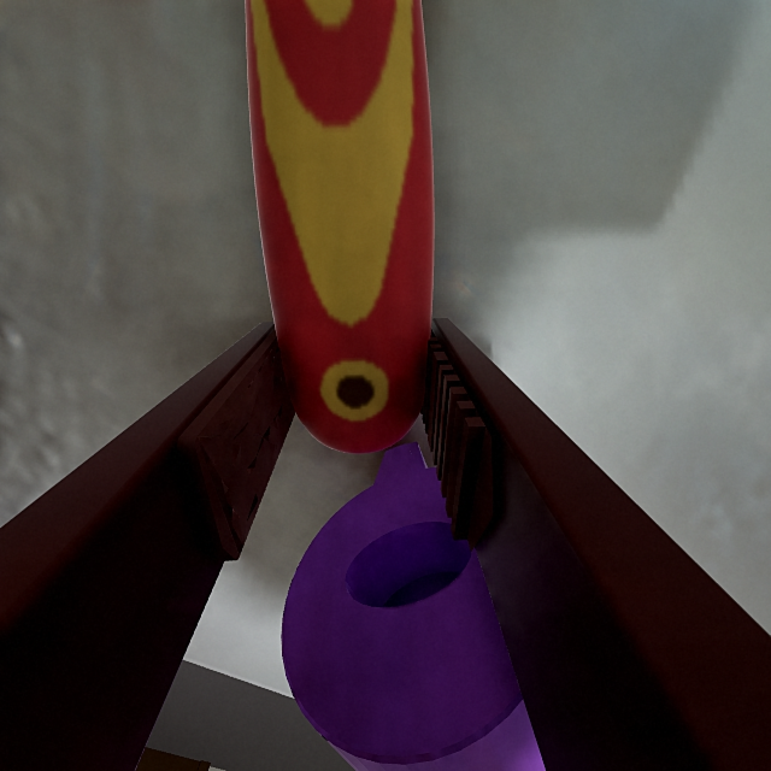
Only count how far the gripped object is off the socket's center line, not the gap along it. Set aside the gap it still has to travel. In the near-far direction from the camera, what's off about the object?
It's too far from the camera.

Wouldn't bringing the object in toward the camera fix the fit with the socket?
Yes

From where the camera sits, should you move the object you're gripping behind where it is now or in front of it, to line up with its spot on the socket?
In front

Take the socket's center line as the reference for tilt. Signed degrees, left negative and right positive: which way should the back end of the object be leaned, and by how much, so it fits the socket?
-19°

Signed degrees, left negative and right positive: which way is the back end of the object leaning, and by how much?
+19°

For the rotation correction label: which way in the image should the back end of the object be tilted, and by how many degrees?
Left, 19°
